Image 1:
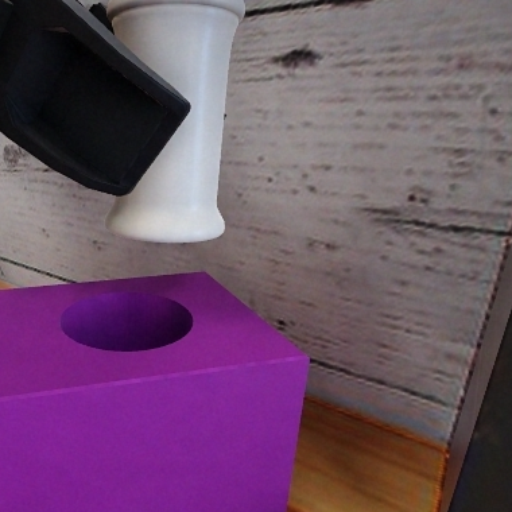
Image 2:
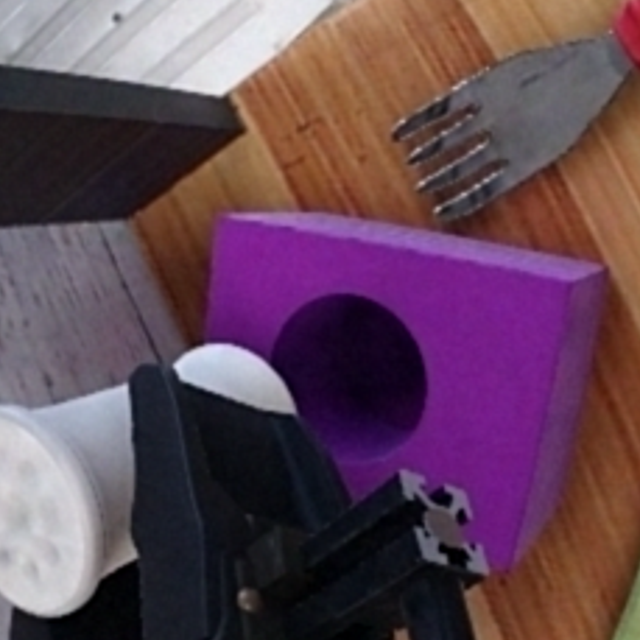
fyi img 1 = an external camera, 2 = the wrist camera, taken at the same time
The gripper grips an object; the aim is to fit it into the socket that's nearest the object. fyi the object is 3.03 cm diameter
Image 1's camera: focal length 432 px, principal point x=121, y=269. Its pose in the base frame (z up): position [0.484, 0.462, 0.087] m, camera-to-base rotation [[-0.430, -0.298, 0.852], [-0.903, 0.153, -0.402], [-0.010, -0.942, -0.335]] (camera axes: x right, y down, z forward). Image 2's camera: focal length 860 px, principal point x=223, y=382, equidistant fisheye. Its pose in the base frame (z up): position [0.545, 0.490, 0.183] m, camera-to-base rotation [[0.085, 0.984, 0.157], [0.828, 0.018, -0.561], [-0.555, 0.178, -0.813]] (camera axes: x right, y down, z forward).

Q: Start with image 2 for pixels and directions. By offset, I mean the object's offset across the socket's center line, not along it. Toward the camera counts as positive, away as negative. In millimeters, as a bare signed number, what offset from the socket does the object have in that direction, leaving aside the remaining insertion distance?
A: -14
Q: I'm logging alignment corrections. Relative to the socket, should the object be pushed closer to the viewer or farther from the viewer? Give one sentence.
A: It should be pushed closer to the viewer.
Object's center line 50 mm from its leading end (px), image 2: x=16, y=514
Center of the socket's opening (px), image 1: x=126, y=317
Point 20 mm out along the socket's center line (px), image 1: x=125, y=239
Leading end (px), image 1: x=163, y=230
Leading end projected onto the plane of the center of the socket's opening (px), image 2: x=286, y=404
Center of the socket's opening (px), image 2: x=344, y=380
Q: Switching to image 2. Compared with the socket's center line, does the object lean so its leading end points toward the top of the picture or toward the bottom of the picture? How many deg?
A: 0 degrees
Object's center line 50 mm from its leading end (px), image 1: x=175, y=8
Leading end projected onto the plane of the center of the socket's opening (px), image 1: x=161, y=300
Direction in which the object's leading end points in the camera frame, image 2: [0.59, -0.20, 0.78]
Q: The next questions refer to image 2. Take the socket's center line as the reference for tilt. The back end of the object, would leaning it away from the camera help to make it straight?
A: No
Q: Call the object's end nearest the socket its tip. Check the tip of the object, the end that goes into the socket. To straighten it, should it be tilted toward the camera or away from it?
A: Away from it
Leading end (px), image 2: x=231, y=426
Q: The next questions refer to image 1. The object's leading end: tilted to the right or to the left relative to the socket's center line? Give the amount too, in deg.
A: Left, 2 degrees
